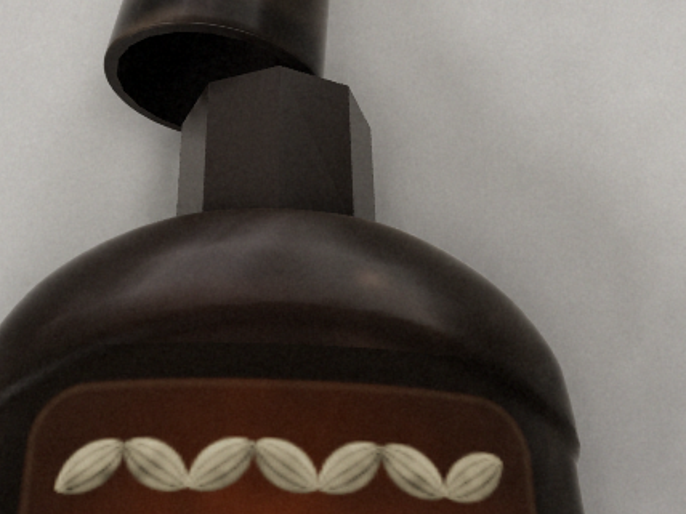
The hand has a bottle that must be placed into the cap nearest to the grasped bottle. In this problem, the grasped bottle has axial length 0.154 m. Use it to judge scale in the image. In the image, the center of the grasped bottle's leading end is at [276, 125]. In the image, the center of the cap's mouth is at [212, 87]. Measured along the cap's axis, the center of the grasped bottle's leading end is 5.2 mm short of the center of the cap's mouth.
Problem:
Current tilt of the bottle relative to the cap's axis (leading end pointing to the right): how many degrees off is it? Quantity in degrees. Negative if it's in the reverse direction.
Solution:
-7

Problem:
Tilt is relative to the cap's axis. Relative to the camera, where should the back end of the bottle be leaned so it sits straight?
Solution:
Away from the camera

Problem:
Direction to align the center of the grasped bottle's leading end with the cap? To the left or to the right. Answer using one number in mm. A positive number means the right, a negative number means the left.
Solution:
-9.8

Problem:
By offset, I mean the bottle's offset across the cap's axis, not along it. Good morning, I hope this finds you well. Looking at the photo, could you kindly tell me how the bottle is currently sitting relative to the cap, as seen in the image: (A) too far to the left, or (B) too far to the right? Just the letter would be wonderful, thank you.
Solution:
B

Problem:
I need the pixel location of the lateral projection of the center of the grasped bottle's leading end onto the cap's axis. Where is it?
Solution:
[206, 118]

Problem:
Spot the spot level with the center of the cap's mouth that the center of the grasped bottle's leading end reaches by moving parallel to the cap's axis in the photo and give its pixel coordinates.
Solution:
[281, 93]

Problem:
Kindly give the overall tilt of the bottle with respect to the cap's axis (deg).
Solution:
11 degrees

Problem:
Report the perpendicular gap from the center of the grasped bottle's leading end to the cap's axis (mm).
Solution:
10.0 mm
